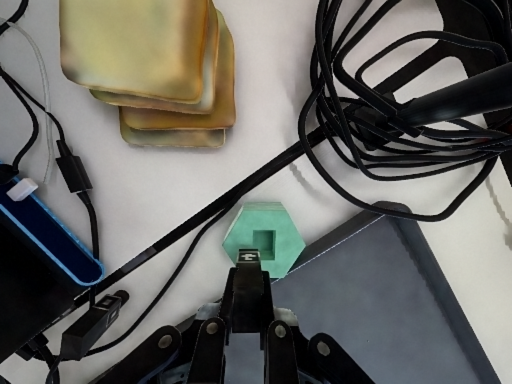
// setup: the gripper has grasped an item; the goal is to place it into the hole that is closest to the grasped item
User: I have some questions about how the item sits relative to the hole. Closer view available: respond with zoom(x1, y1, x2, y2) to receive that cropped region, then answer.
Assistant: zoom(160, 180, 350, 370)
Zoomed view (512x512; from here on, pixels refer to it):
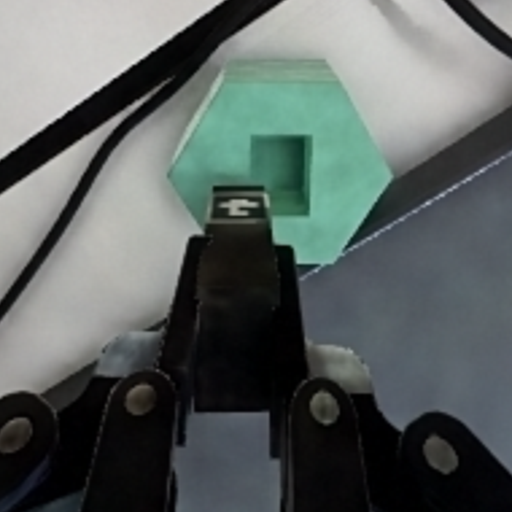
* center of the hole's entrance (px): (280, 176)
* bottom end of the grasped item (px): (238, 210)
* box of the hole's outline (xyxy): [249, 135, 312, 217]
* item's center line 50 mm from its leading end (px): (237, 299)
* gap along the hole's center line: 12.1 mm
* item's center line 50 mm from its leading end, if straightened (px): (232, 319)
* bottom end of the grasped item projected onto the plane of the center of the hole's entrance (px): (239, 193)
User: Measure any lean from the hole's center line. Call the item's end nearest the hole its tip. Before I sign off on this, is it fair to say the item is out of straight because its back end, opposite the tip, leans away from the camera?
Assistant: No
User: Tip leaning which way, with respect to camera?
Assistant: Away from the camera.
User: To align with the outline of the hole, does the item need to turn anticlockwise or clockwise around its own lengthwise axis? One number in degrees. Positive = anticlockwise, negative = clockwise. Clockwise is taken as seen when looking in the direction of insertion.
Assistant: 0.7
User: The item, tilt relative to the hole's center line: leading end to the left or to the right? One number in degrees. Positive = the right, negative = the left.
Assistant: -1.6
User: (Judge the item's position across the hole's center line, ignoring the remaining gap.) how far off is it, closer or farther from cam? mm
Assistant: farther, 6.6 mm
